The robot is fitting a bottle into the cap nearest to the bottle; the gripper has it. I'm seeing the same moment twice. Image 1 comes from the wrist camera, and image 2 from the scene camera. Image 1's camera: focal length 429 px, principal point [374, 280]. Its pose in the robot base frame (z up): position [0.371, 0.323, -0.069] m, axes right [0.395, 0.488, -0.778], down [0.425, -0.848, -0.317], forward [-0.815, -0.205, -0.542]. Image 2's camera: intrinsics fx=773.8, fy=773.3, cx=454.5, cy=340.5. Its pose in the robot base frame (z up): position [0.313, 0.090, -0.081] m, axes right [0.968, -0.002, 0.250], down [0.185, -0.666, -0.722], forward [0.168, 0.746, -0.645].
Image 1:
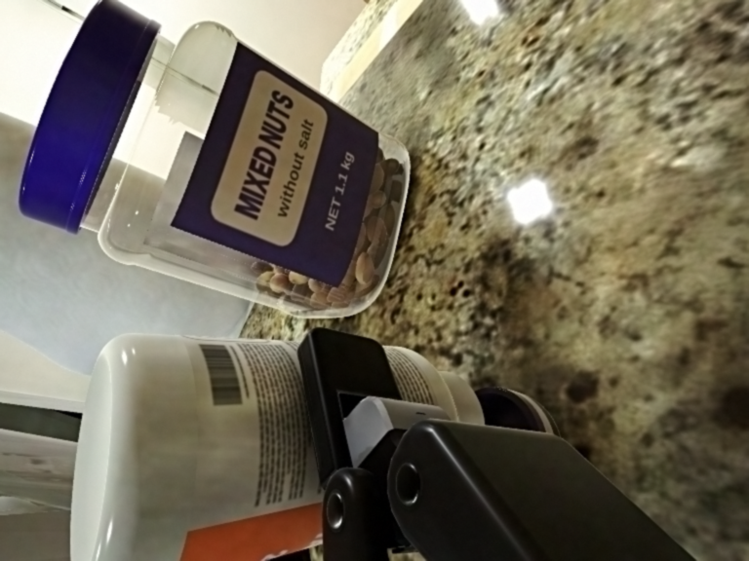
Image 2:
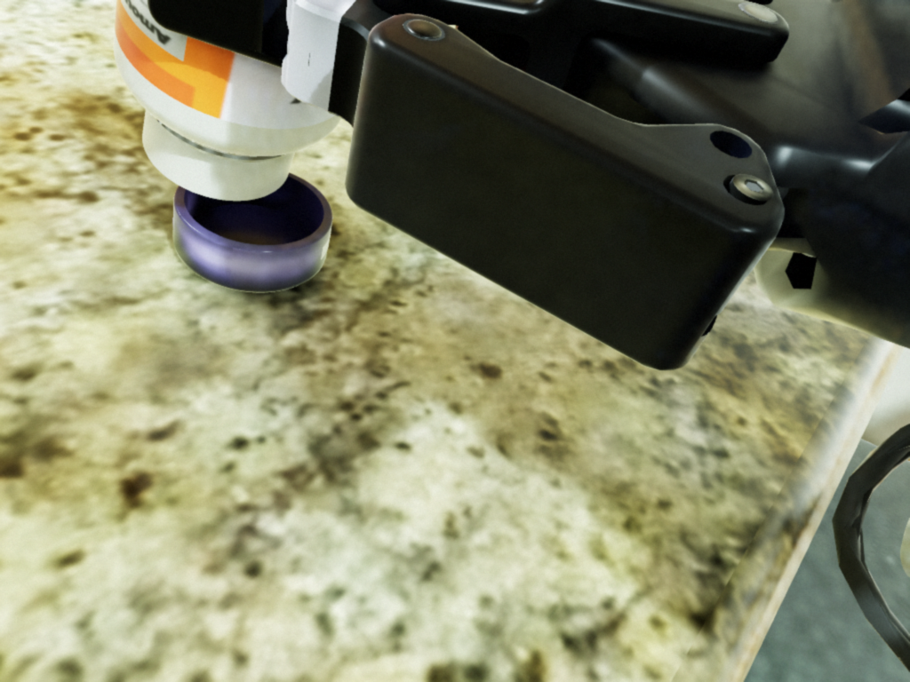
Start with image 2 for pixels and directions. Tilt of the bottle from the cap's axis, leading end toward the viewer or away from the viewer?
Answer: away

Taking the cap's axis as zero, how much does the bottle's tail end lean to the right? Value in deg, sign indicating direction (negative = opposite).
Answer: 7

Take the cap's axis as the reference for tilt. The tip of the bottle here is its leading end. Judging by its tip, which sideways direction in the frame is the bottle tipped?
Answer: Left
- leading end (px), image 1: [443, 422]
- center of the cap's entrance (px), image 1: [488, 445]
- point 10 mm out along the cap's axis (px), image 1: [469, 441]
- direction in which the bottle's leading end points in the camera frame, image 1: [0.77, 0.13, 0.62]
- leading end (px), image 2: [218, 149]
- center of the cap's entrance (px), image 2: [255, 203]
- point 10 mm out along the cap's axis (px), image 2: [259, 170]
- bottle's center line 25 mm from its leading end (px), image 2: [237, 63]
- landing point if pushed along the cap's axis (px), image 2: [215, 198]
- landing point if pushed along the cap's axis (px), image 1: [470, 427]

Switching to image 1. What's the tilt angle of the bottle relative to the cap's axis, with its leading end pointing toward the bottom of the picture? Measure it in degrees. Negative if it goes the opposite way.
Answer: -11

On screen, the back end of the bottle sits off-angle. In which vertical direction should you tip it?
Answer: Up

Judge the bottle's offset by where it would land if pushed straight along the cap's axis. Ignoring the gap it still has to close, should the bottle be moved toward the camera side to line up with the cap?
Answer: Yes
